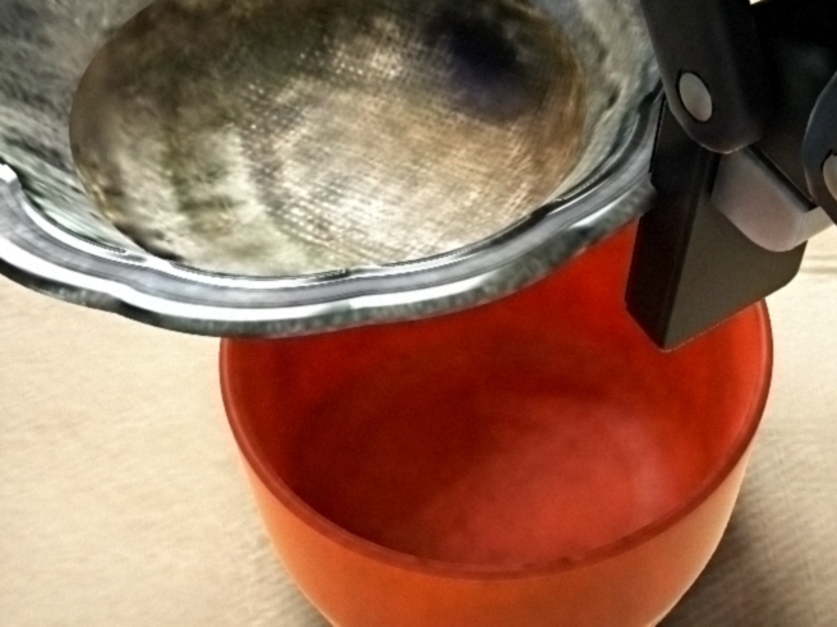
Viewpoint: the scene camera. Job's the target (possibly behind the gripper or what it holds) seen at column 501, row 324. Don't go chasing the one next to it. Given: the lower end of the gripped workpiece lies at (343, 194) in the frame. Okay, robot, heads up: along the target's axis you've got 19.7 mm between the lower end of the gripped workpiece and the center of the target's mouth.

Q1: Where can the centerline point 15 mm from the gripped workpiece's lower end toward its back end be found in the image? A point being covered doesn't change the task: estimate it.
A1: (333, 108)

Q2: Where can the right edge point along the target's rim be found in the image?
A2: (755, 303)

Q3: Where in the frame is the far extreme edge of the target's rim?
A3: (481, 139)

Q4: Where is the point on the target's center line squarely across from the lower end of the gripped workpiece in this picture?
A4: (501, 229)

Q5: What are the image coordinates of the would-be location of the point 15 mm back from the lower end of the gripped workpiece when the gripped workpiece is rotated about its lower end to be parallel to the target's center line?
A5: (333, 110)

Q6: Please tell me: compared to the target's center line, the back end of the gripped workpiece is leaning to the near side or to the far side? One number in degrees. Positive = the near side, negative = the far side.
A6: -1

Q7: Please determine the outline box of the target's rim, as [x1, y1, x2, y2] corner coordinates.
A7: [233, 140, 758, 558]

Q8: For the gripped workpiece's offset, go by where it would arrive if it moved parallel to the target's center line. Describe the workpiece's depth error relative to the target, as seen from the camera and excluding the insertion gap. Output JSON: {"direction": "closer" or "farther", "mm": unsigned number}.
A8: {"direction": "farther", "mm": 7.9}

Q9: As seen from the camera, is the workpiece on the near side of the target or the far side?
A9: far

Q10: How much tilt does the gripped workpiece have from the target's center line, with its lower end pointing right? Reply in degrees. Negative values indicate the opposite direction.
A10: 0

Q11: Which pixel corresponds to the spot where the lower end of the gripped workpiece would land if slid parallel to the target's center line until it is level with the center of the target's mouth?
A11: (355, 290)

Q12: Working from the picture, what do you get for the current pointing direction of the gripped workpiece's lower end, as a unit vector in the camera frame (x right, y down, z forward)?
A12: [-0.07, 0.72, 0.69]
